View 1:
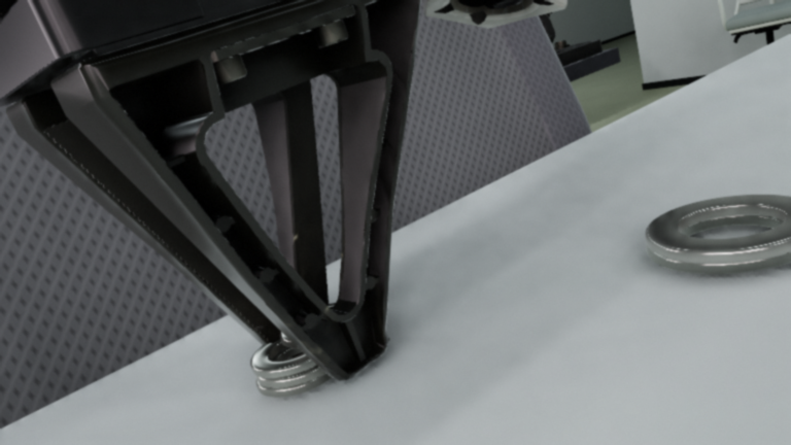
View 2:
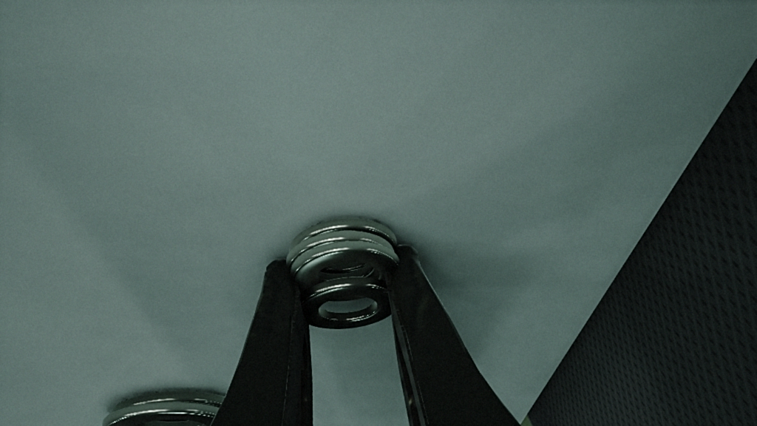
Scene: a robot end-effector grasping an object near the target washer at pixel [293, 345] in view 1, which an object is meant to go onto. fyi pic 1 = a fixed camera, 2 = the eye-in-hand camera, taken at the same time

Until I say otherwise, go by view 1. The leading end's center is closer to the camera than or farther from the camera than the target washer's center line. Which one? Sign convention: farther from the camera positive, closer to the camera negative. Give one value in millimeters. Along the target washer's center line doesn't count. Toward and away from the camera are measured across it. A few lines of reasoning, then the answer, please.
View 1: leading end at [324, 327], target washer at [293, 345]
View 2: leading end at [347, 300], target washer at [346, 278]
Let g be the gap along the axis, d the offset away from view 1's camera, and s the offset to the right in view 1
s ≈ 7.4 mm
In view 1 it looks 1.4 mm out along the axis: 0.93 g + 0.37 d - 0.01 s = 1.4
In view 2 it looks -0.2 mm across the axis (right is positive): 0.91 d - 0.42 s = -0.2
Solving: g = 0.3 mm, d = 3.2 mm
Answer: 3.2
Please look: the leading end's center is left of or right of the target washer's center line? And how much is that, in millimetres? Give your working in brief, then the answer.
Leading end at [324, 327], target washer at [293, 345]
Gap along the axis ≈ 0.3 mm
Pushed straight on, it lands at [324, 329]
Its miss has a component of 34.7 px right
Scale that way ≈ 4.66 px/mm
Offset = 34.7 / 4.66 = 7.4 mm
Answer: Right, 7.4 mm
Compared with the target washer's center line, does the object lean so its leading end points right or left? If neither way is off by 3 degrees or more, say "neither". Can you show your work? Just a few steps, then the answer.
Leading end at [324, 327]
10 mm back along its center line: [312, 286]
If it were straight, that would be at [311, 286]
The difference has a component of 0.8 px right
At about 4.65 px/mm, that's 0.8 / 4.65 = 0.2 mm
Its rear end leans asin(0.2 / 10) = 1° that way, so its leading end points left
Answer: neither
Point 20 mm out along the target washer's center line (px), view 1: [265, 260]
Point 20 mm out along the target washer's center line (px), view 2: [356, 389]
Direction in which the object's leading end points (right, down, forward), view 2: [-0.11, -0.84, 0.53]
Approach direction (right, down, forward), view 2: [-0.11, -0.83, 0.55]
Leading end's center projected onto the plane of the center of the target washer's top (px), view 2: [347, 298]
